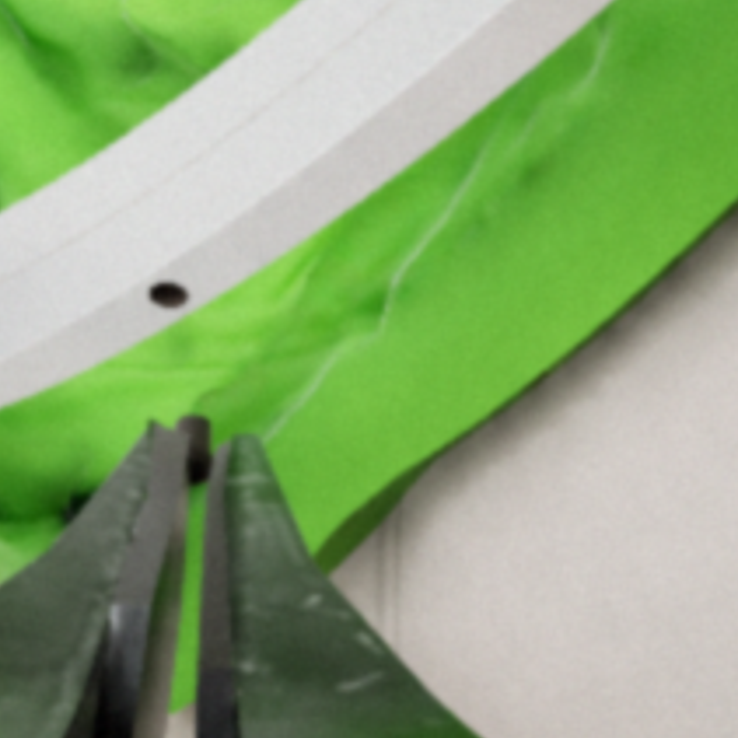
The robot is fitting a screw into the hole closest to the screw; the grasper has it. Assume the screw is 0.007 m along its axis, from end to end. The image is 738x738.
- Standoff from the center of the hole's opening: 9 mm
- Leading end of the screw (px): (193, 427)

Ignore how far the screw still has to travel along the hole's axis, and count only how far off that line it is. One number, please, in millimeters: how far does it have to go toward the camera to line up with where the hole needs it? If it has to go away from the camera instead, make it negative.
+12 mm
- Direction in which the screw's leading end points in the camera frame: [-0.02, -0.63, 0.77]

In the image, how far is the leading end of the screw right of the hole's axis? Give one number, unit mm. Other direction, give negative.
4
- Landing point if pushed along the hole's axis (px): (199, 363)
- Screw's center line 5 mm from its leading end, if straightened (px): (189, 464)

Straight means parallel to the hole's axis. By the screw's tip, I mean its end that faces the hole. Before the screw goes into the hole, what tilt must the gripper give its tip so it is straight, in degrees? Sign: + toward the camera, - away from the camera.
+11°
